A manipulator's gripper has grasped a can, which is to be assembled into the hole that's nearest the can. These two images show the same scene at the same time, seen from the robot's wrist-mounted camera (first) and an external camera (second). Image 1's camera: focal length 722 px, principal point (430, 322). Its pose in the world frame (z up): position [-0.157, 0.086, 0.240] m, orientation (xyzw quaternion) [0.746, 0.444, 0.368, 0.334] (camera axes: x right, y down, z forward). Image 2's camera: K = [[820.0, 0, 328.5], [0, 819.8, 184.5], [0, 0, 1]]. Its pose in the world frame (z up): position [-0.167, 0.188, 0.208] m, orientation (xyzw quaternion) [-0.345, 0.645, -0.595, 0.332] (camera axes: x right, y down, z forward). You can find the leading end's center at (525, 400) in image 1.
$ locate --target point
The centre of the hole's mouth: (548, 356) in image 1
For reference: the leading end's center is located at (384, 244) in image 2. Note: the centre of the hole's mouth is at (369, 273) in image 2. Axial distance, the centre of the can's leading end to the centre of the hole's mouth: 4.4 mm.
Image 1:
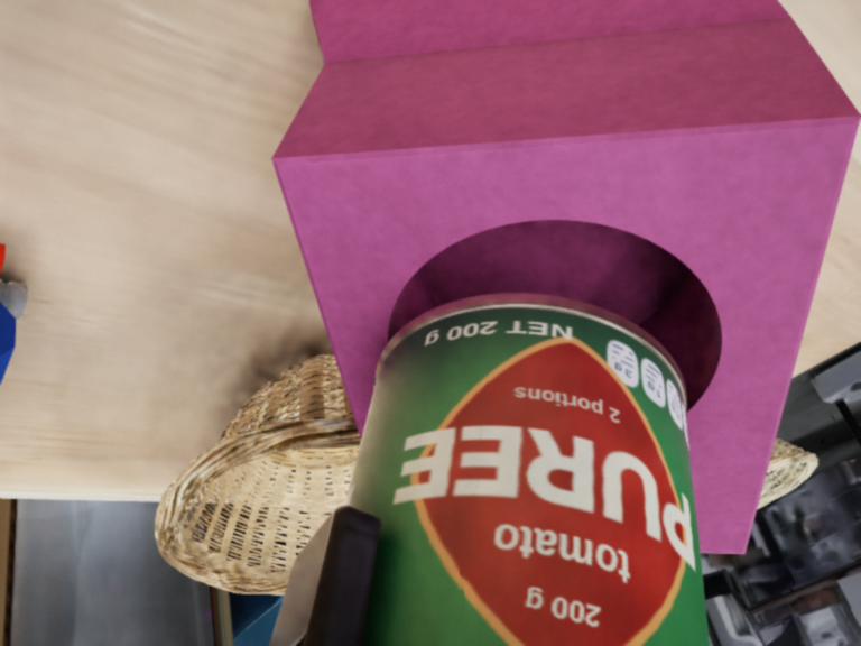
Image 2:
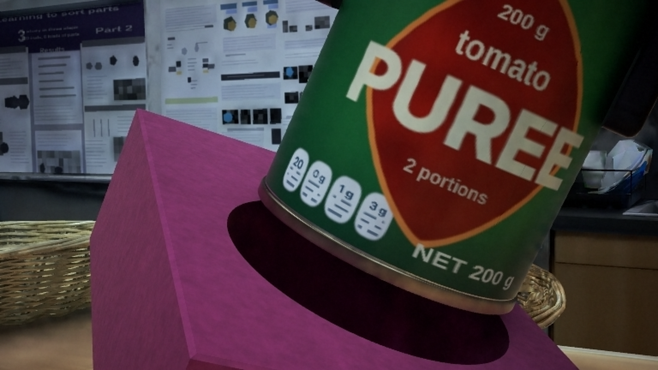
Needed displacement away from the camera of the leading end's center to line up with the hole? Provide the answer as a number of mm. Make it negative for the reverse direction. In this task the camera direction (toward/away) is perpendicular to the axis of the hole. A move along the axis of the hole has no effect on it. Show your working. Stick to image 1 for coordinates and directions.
Image 1: leading end at (525, 400), hole at (548, 356)
Image 2: leading end at (384, 244), hole at (369, 273)
Let g be the gap along the axis, d the offset away from image 1's camera, and s the offset to the right in image 1
s ≈ -4.8 mm
In image 1 it looks 9.5 mm out along the axis: 0.7 g + 0.71 d + 0.02 s = 9.5
In image 2 it looks 7.6 mm out along the axis: 0.94 g + 0.3 d - 0.15 s = 7.6
Solving: g = 4.4 mm, d = 9.2 mm
Final answer: -9.2
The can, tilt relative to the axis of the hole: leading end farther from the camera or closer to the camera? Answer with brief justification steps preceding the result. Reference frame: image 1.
Leading end at (525, 400)
50 mm back along its center line: (508, 632)
If it were straight, that would be at (519, 622)
The difference has a component of 12.1 px farther from the camera
At about 2.76 px/mm, that's 12.1 / 2.76 = 4.4 mm
Its back end leans asin(4.4 / 50) = 5° that way, so its leading end points closer to the camera
Final answer: closer
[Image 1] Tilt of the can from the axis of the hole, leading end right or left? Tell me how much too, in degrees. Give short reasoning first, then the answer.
Leading end at (525, 400)
50 mm back along its center line: (508, 632)
If it were straight, that would be at (519, 622)
The difference has a component of 11.4 px left
At about 5.95 px/mm, that's 11.4 / 5.95 = 1.9 mm
Its back end leans asin(1.9 / 50) = 2° that way, so its leading end points right
Final answer: 2° right
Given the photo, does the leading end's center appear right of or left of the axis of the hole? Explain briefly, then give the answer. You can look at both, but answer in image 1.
Leading end at (525, 400), hole at (548, 356)
Gap along the axis ≈ 4.4 mm
Pushed straight in, it lands at (526, 385)
Its miss has a component of 22.3 px left
Scale that way ≈ 4.63 px/mm
Offset = 22.3 / 4.63 = 4.8 mm
Final answer: left
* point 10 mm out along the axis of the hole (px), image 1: (548, 391)
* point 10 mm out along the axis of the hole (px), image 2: (387, 235)
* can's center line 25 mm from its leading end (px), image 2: (428, 150)
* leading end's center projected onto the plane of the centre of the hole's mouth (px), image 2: (377, 260)
